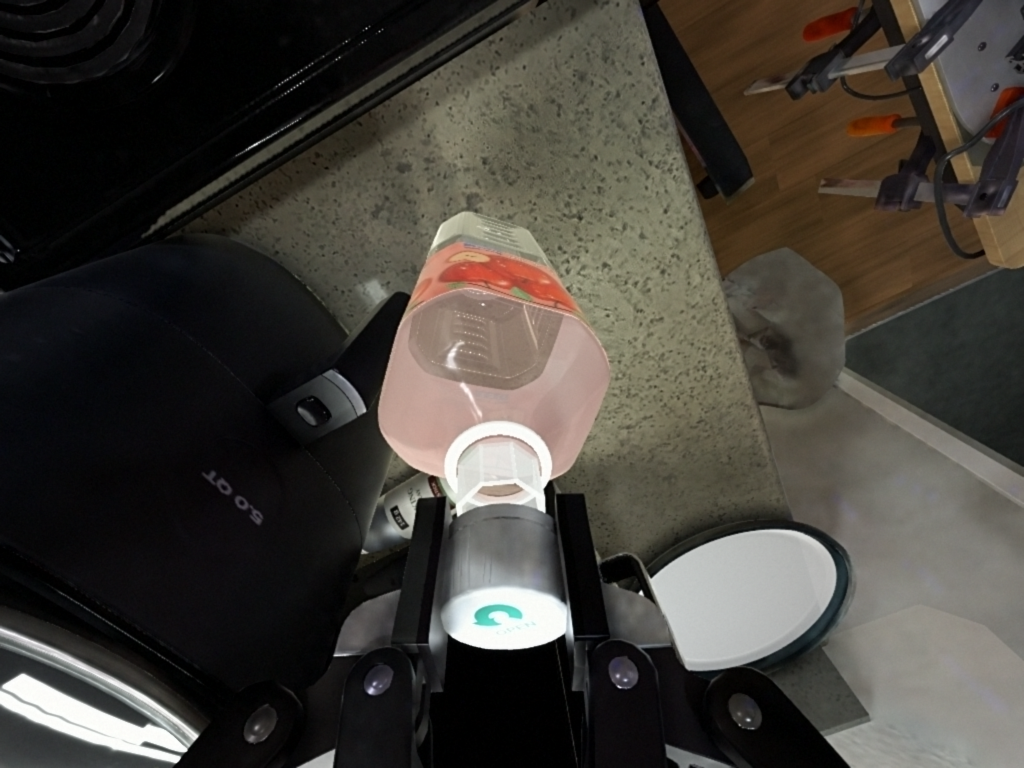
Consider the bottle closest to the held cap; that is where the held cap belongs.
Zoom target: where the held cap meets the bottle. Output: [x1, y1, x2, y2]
[380, 430, 600, 650]
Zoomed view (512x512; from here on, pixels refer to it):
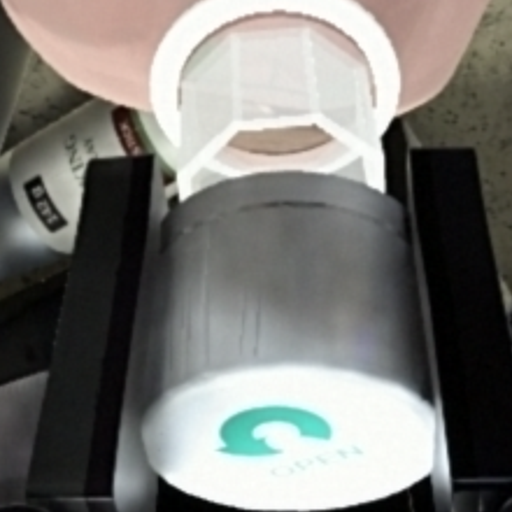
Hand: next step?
Tilt the held cap's tail end 4 degrees right and 11 degrees closer to the camera, pivoting on its leading end. Move the held cap 3.8 mm closer to the camera. Then guide it straight on.
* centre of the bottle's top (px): (283, 199)
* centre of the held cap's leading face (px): (290, 257)
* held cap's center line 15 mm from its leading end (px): (290, 387)
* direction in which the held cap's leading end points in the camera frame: [-0.01, -0.61, 0.79]
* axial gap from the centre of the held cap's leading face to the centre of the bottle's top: 5.2 mm
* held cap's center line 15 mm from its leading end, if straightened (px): (299, 370)
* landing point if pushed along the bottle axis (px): (287, 224)
